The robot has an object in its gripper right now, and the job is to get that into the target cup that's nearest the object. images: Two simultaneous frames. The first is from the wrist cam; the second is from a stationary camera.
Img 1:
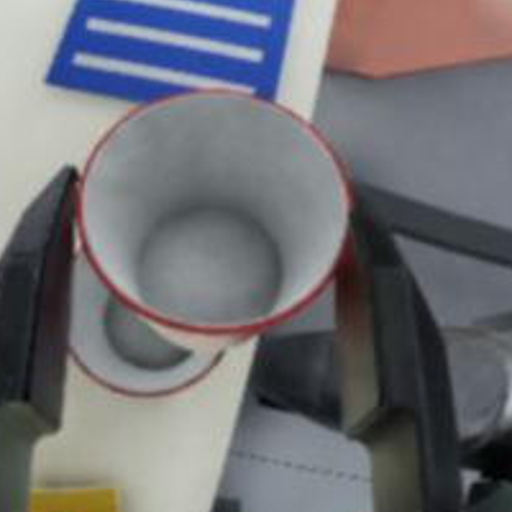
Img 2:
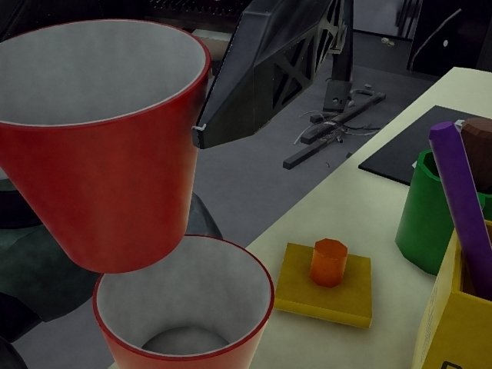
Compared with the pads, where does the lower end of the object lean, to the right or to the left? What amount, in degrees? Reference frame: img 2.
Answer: 0°

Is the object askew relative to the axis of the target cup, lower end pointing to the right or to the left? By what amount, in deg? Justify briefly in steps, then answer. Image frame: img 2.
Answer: Lower end at [126, 226]
50 mm back along its center line: [86, 62]
If it were straight, that would be at [112, 49]
The difference has a component of 23.1 px to the left
At about 4.63 px/mm, that's 23.1 / 4.63 = 5.0 mm
Its tail end leans asin(5.0 / 50) = 6° that way, so its lower end points to the right
Final answer: 6° right

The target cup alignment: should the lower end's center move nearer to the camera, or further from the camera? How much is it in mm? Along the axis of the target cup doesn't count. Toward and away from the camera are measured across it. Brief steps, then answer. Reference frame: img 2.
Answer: Lower end at [126, 226], target cup at [185, 286]
Gap along the axis ≈ 18.5 mm
Pushed straight in, it lands at [130, 275]
Its miss has a component of 15.2 px further from the camera
Scale that way ≈ 2.21 px/mm
Offset = 15.2 / 2.21 = 6.9 mm
Final answer: 6.9 mm nearer

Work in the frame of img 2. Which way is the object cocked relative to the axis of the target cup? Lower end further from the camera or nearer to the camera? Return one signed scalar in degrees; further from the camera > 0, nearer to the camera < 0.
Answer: 9

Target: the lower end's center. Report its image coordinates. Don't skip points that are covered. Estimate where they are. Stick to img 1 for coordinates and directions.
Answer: [207, 289]

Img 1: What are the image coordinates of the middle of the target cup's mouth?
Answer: [146, 306]

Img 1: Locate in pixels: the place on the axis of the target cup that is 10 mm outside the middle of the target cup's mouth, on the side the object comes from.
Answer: [143, 301]

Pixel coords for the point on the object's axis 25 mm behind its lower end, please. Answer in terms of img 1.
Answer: [211, 250]

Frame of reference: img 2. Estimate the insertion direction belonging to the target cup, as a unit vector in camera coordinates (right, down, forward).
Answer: [-0.07, 0.87, 0.49]

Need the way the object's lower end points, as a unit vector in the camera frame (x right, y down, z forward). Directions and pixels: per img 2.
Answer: [0.00, 0.77, 0.64]

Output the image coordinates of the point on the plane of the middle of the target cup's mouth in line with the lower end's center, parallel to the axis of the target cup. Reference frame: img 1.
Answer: [206, 299]
